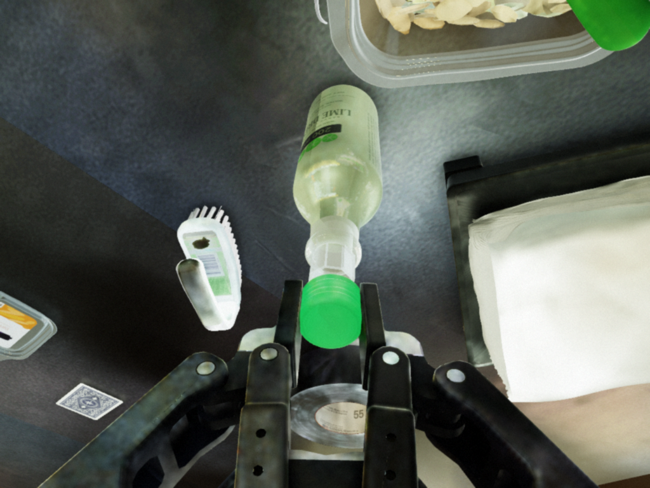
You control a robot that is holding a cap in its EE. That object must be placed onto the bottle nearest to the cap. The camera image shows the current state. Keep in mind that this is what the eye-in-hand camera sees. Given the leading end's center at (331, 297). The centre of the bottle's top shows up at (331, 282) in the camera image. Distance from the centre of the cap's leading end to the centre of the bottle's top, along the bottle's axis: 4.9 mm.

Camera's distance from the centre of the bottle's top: 17.7 cm
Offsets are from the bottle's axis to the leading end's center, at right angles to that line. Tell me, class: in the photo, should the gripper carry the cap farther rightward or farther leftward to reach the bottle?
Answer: It should carry it farther leftward.
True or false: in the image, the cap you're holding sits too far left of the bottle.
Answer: False
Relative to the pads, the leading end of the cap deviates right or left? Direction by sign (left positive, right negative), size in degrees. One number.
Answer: -1
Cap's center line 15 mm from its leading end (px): (330, 320)
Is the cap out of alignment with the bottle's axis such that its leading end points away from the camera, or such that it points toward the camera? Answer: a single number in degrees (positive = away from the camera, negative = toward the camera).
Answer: 11
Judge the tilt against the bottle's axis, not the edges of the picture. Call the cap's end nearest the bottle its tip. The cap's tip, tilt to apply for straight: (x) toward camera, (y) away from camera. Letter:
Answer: x
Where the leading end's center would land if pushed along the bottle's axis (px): (332, 288)
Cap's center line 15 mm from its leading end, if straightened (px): (329, 326)
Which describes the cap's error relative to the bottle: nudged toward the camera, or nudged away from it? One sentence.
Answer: It's nudged away from the camera.
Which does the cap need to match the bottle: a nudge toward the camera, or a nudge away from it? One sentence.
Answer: It needs a nudge toward the camera.
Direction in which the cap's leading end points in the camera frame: [0.05, -0.50, 0.86]
